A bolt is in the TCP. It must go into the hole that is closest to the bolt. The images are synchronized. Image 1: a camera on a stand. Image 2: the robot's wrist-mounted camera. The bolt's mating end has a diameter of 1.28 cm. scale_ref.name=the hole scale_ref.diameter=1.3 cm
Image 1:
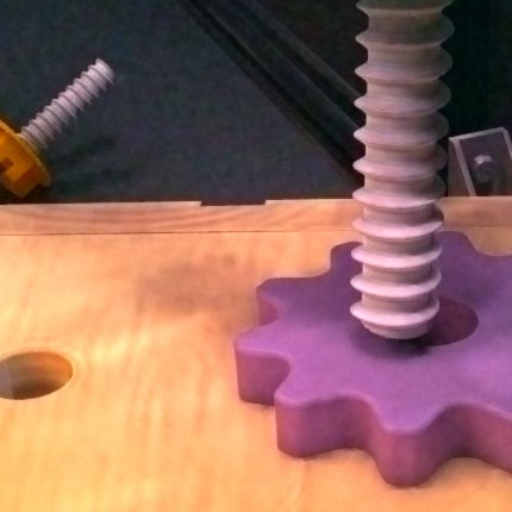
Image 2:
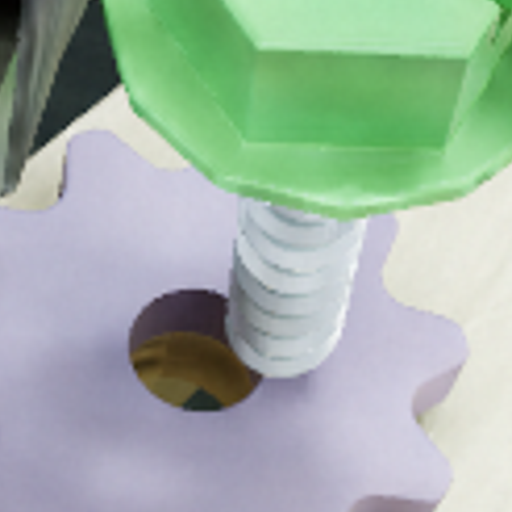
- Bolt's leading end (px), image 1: (390, 323)
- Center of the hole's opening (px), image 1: (429, 320)
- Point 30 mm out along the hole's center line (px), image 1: (429, 114)
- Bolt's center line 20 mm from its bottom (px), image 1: (395, 180)
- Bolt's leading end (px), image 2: (282, 328)
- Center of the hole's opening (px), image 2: (198, 348)
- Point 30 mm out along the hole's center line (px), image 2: (252, 165)
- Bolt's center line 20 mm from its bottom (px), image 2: (302, 219)
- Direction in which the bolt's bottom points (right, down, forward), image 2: [-0.13, 0.53, 0.84]
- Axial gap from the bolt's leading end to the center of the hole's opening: 2.9 mm
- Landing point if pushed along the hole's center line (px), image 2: (276, 343)
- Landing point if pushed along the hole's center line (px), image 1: (391, 342)

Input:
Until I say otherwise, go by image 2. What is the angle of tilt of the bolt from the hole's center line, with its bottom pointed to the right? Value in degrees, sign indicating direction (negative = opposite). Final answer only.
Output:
5

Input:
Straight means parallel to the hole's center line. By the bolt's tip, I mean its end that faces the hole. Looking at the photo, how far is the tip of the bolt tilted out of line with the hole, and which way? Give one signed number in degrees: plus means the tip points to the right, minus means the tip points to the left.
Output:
5°

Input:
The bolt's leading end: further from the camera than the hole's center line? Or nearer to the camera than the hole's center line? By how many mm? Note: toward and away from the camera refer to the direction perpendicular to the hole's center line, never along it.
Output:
3.2 mm further

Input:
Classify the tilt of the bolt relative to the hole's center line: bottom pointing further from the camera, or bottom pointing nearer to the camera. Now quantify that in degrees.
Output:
5° further

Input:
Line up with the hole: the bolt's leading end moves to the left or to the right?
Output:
Left

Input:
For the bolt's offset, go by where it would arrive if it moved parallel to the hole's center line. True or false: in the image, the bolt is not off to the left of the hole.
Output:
True

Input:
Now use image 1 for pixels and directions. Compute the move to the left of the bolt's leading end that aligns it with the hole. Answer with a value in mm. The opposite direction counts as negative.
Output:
-5.2

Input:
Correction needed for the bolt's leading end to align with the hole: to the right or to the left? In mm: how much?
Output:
5.2 mm right
